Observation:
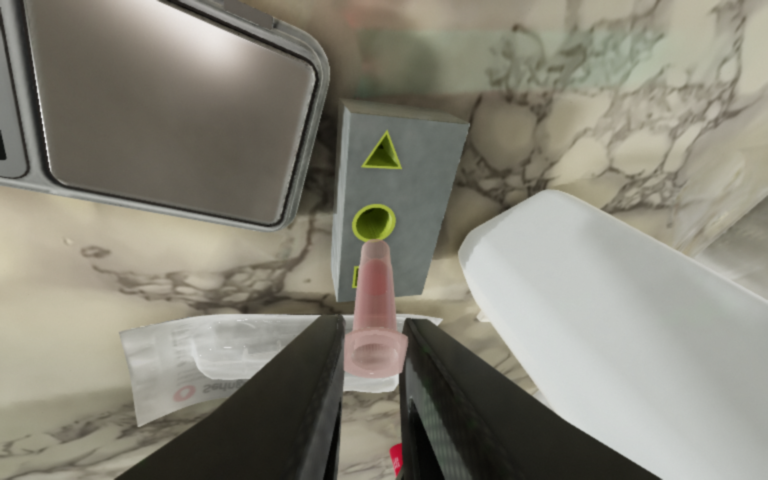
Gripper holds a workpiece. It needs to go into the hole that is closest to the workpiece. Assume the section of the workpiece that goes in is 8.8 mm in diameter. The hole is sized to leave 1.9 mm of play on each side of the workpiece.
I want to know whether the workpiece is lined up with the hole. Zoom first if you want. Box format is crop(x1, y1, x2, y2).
crop(270, 130, 490, 350)
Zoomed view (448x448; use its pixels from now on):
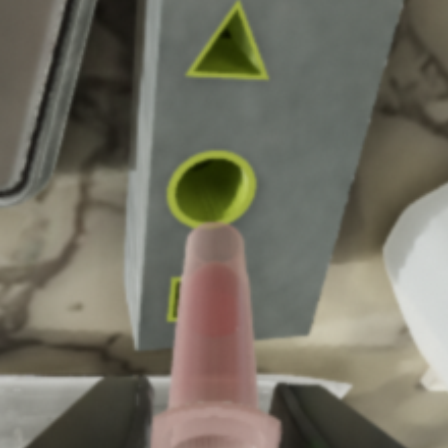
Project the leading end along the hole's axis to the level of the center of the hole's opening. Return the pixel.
(186, 173)
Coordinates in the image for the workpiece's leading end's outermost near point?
(205, 222)
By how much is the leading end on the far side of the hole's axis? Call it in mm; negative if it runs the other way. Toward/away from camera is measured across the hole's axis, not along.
-5
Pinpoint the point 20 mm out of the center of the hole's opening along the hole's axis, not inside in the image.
(244, 263)
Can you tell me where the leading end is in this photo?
(215, 244)
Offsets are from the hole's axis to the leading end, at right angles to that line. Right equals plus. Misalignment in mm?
-3 mm
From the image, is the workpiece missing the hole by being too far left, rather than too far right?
Yes
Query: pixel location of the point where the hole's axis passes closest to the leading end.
(244, 263)
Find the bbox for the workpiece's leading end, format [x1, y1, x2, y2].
[186, 221, 244, 267]
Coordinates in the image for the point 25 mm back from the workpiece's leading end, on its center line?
(213, 395)
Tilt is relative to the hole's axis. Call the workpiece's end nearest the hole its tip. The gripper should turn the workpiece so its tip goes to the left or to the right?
So the tip goes to the left.
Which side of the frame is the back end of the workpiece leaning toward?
Left
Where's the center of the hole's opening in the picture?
(212, 191)
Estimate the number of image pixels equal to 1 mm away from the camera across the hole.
4.9
